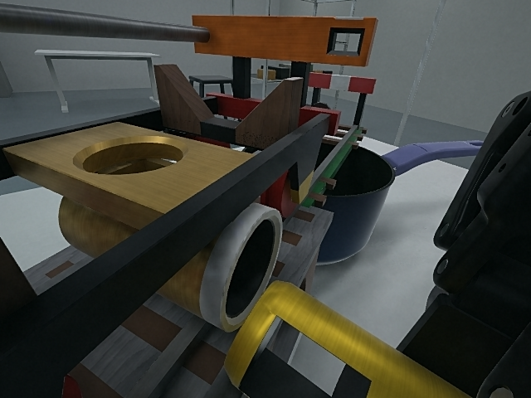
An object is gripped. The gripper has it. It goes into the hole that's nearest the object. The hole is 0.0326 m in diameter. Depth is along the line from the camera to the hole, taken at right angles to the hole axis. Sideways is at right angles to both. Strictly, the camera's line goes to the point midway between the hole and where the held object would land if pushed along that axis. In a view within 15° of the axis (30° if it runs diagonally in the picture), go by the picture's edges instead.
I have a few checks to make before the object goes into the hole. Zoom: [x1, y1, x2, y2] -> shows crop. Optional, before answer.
[110, 98, 410, 398]
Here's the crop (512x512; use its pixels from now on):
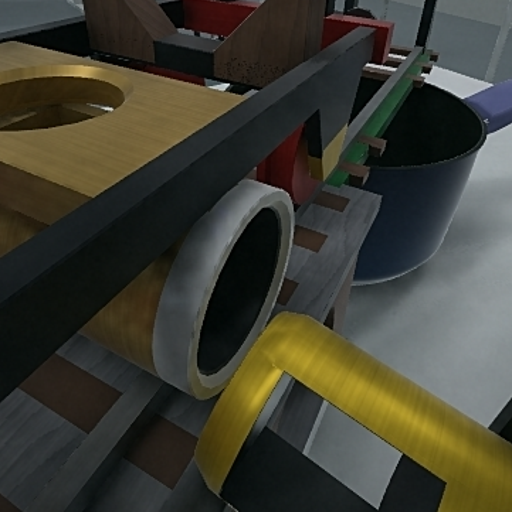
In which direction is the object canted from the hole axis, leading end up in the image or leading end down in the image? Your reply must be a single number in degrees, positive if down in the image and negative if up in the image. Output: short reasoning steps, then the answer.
Leading end at (243, 380)
30 mm back along its center line: (397, 492)
If it were straight, that would be at (409, 467)
The difference has a component of 30.5 px down in the image
At about 7.1 px/mm, that's 30.5 / 7.1 = 4.3 mm
Its rear end leans asin(4.3 / 30) = 8° that way, so its leading end points up in the image
Final answer: -8
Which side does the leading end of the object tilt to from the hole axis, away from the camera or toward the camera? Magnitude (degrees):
toward, 6 deg
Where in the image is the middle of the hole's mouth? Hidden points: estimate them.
(250, 289)
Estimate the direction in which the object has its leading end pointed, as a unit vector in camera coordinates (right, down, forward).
[-0.84, -0.45, 0.31]
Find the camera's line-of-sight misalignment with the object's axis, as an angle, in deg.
83 deg
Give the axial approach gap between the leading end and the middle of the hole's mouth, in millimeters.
5.1 mm
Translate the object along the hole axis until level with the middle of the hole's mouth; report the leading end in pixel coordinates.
(219, 368)
